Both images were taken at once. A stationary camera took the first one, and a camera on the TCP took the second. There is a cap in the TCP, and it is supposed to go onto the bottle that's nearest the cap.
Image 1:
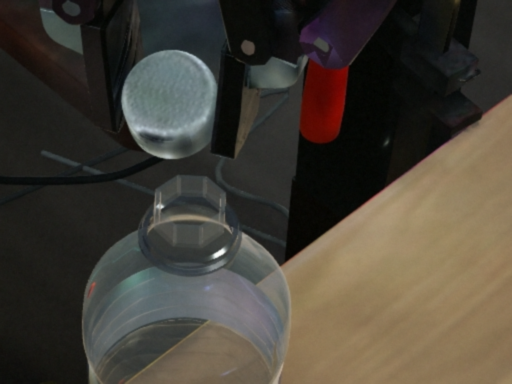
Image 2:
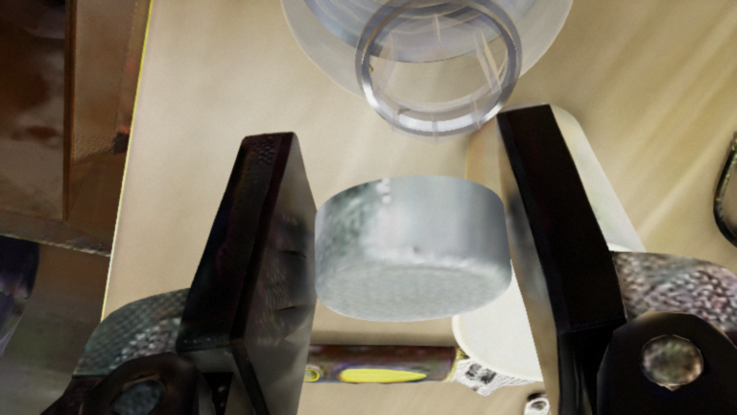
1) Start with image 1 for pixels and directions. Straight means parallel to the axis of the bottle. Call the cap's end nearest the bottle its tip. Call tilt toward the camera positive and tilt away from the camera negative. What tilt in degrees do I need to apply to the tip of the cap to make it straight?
+22°
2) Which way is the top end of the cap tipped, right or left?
It's tipped left.
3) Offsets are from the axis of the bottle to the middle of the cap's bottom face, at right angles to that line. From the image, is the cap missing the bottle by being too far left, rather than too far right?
Yes
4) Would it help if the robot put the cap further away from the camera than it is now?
No
